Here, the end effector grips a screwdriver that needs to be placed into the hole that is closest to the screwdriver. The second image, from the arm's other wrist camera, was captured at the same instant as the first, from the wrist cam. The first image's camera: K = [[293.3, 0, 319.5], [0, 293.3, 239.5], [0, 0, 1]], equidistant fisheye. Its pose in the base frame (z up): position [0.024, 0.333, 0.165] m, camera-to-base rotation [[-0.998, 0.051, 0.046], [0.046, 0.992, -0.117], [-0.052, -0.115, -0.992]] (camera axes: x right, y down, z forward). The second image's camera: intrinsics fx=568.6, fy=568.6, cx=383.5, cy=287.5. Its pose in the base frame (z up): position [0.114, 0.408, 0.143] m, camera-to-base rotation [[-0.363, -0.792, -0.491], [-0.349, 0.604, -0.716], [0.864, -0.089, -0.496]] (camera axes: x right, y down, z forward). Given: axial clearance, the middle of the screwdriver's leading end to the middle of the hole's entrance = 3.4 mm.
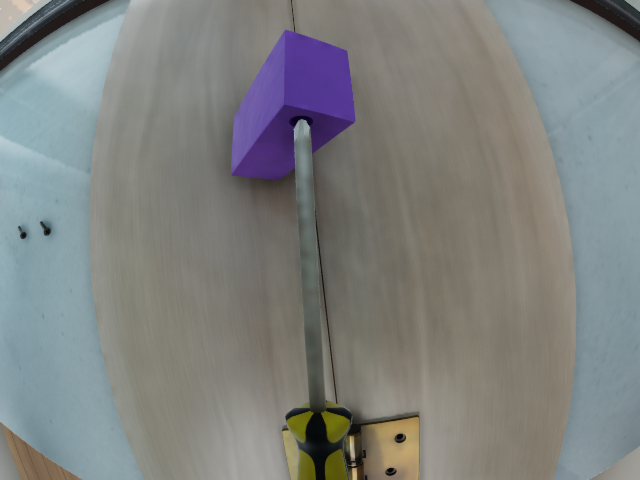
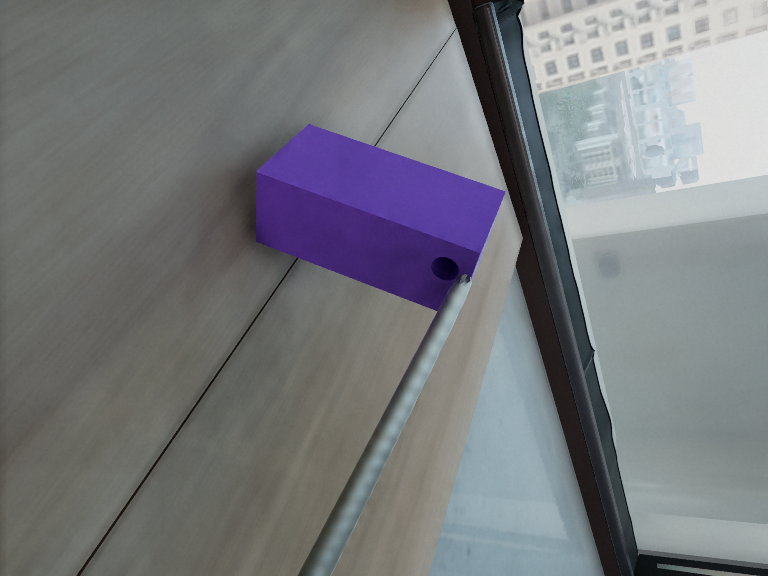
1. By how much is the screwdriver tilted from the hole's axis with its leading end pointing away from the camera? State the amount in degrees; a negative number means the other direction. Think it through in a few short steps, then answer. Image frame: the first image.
If it were straight, the screwdriver would be seen about 60° from end-on
It's seen about 64° from end-on
Its rear end leans 64 - 60 = 4° away from the camera, so its leading end points towards the camera
So: -4

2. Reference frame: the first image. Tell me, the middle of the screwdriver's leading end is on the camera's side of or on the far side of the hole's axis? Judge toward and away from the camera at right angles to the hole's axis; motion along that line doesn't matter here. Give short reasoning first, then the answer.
The first image: leading end at [301, 119], hole at [301, 121]
The second image: leading end at [466, 276], hole at [445, 268]
Let g be the gap along the axis, d the offset away from the first image's camera, and s the offset to the right in the first image
s ≈ 0.3 mm
In the first image it looks -0.6 mm out along the axis: 0.87 g + 0.5 d = -0.6
In the second image it looks 6.2 mm across the axis (right is positive): -0.84 d + 0.54 s = 6.2
Solving: g = 3.4 mm, d = -7.2 mm
So: Camera's side

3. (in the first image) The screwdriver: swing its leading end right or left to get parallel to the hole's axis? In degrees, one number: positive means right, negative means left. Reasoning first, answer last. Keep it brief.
Leading end at [301, 119]
50 mm back along its center line: [309, 283]
If it were straight, that would be at [307, 284]
The difference has a component of 1.8 px right
At about 3.55 px/mm, that's 1.8 / 3.55 = 0.5 mm
Its rear end leans asin(0.5 / 50) = 1° that way, so its leading end points left
So: 1
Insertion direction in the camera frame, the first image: [-0.05, -0.99, 0.12]
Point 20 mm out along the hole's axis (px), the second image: [424, 313]
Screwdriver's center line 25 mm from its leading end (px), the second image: [435, 336]
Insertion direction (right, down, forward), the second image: [0.35, -0.60, 0.72]
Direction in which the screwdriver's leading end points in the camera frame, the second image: [0.41, -0.61, 0.68]
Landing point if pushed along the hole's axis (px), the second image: [469, 269]
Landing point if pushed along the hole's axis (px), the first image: [301, 110]

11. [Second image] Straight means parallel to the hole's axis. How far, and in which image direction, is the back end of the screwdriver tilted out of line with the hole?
3° to the left
